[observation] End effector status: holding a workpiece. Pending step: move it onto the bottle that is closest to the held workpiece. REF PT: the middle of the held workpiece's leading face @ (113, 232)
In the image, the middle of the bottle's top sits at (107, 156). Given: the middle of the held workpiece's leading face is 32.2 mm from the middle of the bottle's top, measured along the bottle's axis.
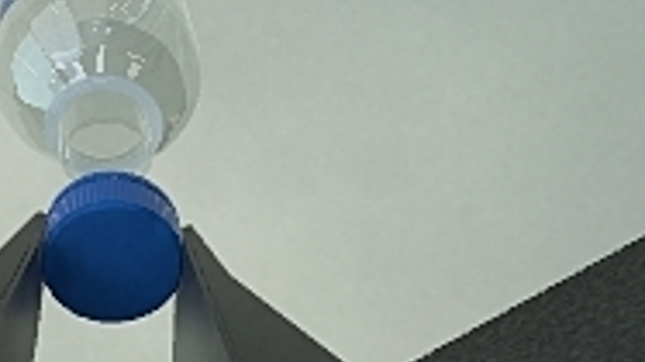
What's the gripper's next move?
Tilt the workpiece's back end 2 degrees to the right and 12 degrees away from the viewer, pivoting on its leading end. Move the workpiece 2 mm away from the viewer. Then slide it straight on.

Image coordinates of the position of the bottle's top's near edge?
(103, 116)

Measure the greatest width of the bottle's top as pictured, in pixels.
94 px

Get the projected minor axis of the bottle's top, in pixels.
76 px

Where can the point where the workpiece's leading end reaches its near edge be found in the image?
(108, 170)

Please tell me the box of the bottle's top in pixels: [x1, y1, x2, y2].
[59, 116, 153, 193]

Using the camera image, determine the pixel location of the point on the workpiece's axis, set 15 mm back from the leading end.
(113, 267)

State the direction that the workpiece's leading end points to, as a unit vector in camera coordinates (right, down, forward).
[-0.11, -0.53, 0.84]

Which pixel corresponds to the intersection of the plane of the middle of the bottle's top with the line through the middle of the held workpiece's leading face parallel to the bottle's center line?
(106, 149)

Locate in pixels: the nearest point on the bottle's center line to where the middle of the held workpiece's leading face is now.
(114, 239)
